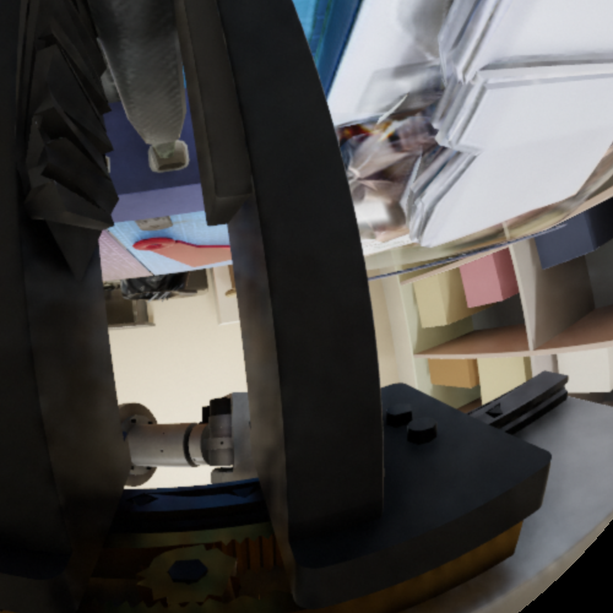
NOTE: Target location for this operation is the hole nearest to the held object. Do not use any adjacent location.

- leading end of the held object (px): [167, 156]
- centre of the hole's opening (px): [168, 156]
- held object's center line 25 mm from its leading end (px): [157, 115]
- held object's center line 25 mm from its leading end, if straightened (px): [154, 114]
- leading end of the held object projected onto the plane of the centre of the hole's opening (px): [172, 177]
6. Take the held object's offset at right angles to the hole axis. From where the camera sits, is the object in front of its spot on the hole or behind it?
in front
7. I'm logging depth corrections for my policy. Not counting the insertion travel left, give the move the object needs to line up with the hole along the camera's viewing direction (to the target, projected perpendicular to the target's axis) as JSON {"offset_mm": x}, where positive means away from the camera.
{"offset_mm": 8.2}
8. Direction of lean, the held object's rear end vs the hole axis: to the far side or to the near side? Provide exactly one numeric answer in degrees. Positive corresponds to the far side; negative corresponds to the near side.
-1
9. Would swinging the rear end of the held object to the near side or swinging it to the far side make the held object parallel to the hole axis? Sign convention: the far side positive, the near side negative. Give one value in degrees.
1
